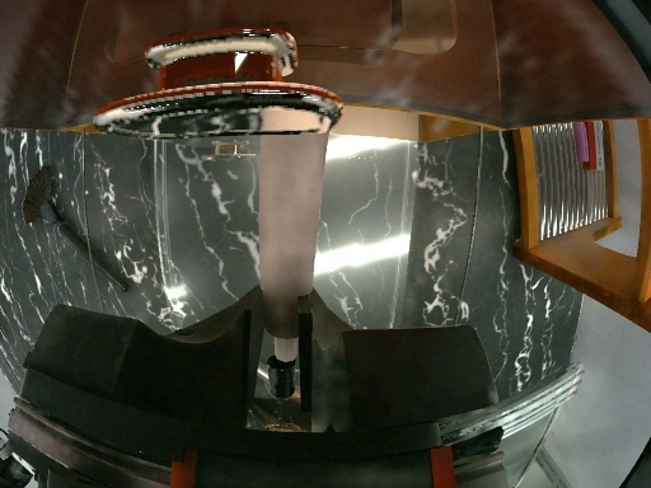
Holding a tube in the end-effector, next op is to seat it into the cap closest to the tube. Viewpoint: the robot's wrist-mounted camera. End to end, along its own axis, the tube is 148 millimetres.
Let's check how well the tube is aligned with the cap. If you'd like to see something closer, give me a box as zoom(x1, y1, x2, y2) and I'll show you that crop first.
zoom(220, 280, 350, 410)
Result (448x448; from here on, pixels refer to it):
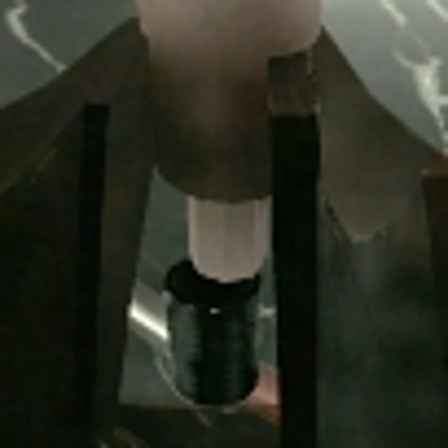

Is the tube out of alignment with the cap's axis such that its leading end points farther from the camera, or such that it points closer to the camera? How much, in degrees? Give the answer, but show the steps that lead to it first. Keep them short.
If it were straight, the tube would be seen about 54° from end-on
It's seen about 44° from end-on
Its rear end leans 54 - 44 = 10° closer to the camera, so its leading end points farther from the camera
=> farther, 10 degrees

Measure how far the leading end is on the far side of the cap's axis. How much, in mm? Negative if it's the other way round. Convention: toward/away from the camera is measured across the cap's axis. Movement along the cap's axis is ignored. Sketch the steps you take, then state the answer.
Leading end at (227, 255), cap at (213, 280)
Gap along the axis ≈ 8.0 mm
Pushed straight in, it lands at (227, 290)
Its miss has a component of 10.6 px closer to the camera
Scale that way ≈ 3.33 px/mm
Offset = 10.6 / 3.33 = 3.2 mm
=> -3.2
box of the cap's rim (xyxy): [172, 257, 253, 304]
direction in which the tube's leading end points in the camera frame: [-0.08, 0.91, 0.40]
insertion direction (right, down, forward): [-0.06, 0.97, 0.23]
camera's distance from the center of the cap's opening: 17.9 cm
